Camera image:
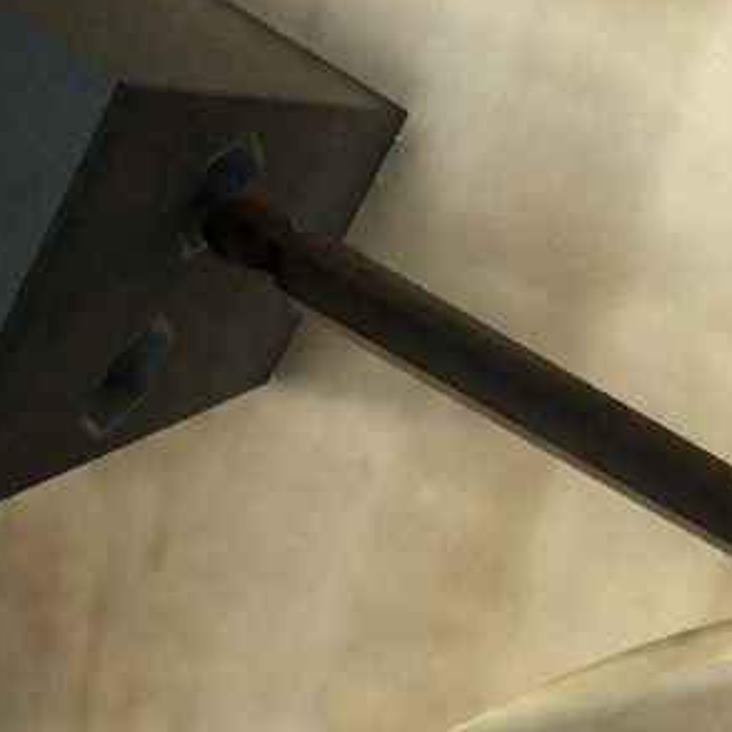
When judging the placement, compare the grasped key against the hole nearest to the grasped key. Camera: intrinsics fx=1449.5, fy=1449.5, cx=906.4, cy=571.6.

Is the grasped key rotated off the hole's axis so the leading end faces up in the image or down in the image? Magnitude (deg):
0.0°
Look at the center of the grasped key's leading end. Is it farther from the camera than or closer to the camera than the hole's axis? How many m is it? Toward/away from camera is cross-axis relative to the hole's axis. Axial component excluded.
0.003 m closer
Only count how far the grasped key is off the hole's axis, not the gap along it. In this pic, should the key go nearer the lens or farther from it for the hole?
Farther
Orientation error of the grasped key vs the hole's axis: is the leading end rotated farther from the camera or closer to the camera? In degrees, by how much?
3.8° farther
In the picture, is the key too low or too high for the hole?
It's too low in the picture.
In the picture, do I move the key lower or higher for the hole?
Move it higher in the picture.
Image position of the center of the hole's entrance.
[220, 194]
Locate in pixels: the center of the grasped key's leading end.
[218, 219]
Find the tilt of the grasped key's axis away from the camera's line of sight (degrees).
70.3
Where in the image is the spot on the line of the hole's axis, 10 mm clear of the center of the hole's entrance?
[305, 244]
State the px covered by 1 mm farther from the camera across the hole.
2.9
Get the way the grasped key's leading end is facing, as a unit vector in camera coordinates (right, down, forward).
[-0.85, -0.50, -0.15]
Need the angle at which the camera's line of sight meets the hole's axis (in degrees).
73.7
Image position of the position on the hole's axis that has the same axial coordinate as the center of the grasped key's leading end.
[237, 204]
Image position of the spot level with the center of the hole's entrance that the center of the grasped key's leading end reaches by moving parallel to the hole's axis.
[200, 209]
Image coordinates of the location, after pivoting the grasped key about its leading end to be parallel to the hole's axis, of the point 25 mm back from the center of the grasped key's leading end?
[431, 342]
